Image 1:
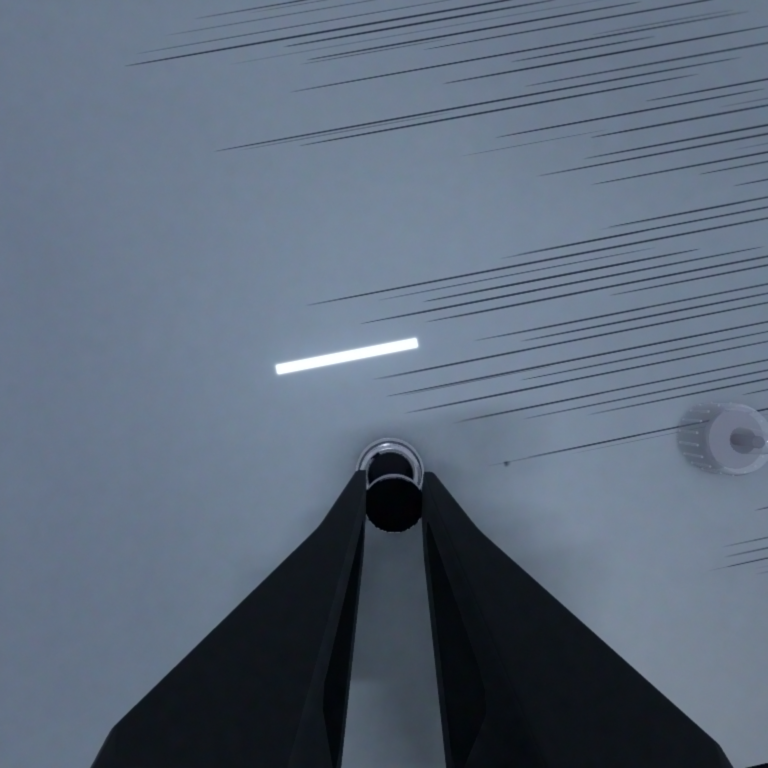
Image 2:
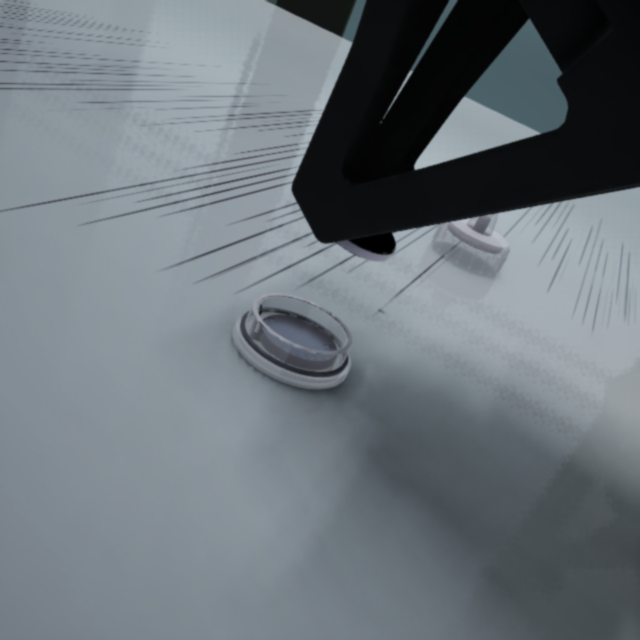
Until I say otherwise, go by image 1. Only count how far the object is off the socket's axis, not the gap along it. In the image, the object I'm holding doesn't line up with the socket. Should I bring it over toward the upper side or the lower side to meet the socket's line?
upper

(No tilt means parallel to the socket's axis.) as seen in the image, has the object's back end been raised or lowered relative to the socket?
it's been lowered.

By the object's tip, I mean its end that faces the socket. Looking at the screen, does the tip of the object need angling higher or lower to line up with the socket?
Lower
